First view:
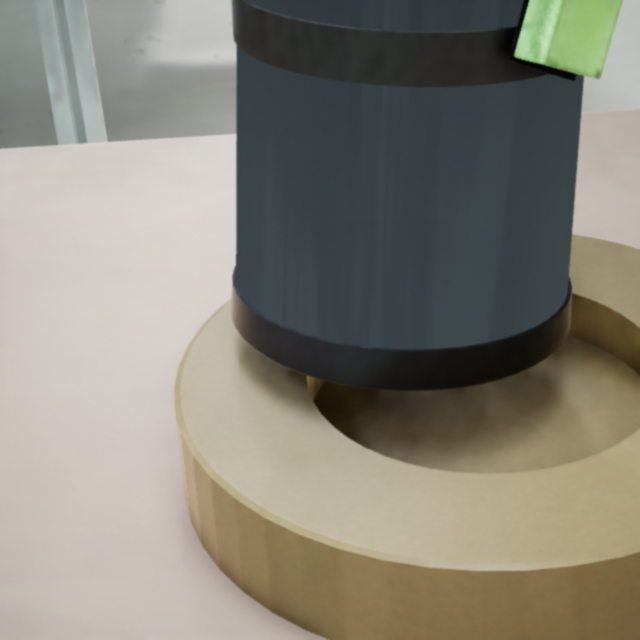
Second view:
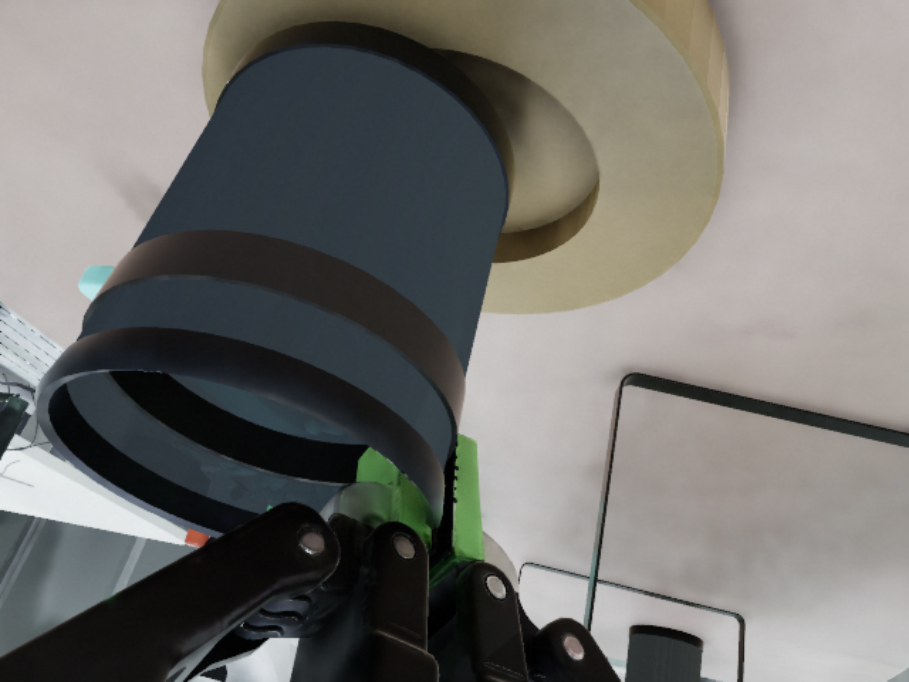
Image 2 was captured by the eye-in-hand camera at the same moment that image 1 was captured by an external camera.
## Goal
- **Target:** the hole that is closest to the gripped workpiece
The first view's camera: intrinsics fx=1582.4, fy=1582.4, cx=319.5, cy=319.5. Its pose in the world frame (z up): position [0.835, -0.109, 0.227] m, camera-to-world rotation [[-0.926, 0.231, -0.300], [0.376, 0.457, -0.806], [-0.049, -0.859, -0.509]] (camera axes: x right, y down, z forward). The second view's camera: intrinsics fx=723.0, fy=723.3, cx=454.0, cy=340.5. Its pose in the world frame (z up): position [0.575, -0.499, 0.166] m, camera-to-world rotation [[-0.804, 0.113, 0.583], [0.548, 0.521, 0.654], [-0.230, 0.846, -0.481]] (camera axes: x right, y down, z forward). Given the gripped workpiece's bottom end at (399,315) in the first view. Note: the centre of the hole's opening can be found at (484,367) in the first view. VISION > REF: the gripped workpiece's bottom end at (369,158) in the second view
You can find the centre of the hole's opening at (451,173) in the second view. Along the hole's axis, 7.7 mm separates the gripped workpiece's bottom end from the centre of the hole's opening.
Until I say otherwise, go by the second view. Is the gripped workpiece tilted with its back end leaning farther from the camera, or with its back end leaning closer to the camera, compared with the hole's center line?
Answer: closer
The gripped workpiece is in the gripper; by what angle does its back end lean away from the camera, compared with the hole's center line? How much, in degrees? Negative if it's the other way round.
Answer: -7
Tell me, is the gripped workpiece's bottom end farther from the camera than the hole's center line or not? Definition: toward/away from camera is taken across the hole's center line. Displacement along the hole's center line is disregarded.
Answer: no
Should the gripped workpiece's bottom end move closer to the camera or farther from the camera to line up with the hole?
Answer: farther
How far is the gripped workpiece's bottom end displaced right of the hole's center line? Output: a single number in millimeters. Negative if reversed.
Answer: -22.9
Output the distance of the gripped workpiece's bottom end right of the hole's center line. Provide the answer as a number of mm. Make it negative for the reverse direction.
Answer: -22.9
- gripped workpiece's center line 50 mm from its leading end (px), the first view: (407,114)
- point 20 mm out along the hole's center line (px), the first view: (484,293)
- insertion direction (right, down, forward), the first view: [0.05, 0.86, 0.51]
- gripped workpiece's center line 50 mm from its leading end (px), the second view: (314,297)
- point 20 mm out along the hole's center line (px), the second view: (434,227)
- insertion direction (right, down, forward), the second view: [0.23, -0.85, 0.48]
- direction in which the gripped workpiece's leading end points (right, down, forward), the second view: [0.19, -0.79, 0.58]
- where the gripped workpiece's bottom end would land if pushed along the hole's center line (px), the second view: (377,138)
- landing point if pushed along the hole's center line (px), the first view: (400,342)
